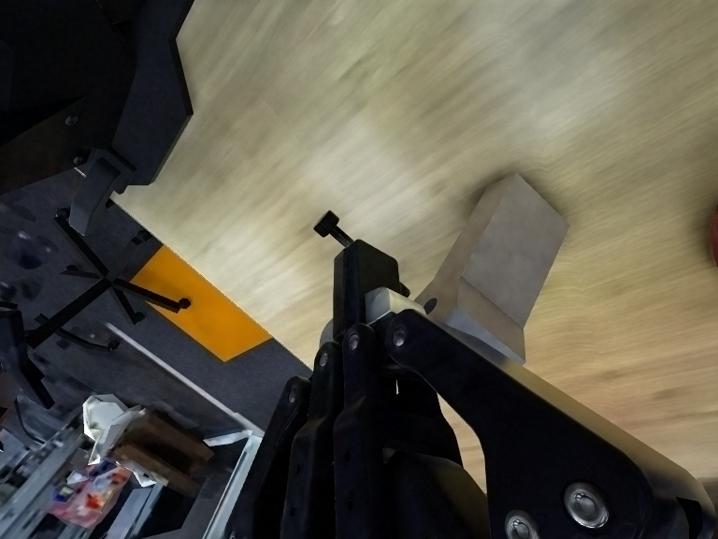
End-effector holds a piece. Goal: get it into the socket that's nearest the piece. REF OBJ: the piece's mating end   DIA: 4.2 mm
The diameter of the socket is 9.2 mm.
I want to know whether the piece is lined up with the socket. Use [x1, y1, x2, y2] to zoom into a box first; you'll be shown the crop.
[360, 290, 460, 390]
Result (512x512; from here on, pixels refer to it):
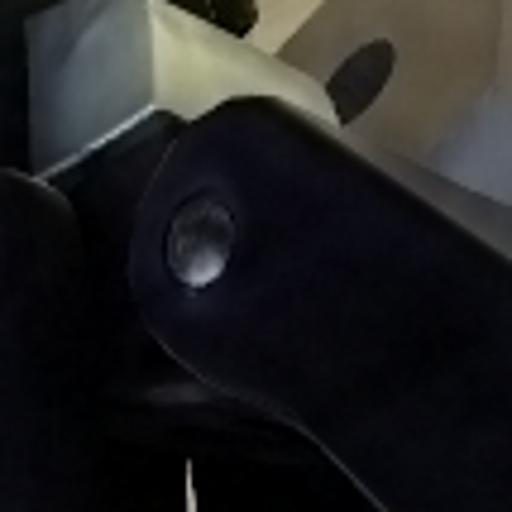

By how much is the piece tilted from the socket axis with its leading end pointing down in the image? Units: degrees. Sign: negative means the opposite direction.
2.8

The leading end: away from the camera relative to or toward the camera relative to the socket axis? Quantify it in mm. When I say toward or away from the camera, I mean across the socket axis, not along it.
toward, 5 mm

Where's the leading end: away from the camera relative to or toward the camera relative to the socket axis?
toward

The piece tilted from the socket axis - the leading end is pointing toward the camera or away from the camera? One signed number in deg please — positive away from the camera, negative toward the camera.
1.9

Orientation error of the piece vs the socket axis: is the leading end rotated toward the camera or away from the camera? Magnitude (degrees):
away, 1.9°

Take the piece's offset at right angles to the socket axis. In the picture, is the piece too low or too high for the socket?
It's too low in the picture.
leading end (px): (244, 25)
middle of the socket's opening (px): (355, 84)
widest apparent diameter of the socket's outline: 108 px
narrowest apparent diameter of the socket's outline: 48 px
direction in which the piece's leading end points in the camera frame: [0.73, 0.63, 0.26]
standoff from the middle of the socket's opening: 13 mm
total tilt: 3.4°
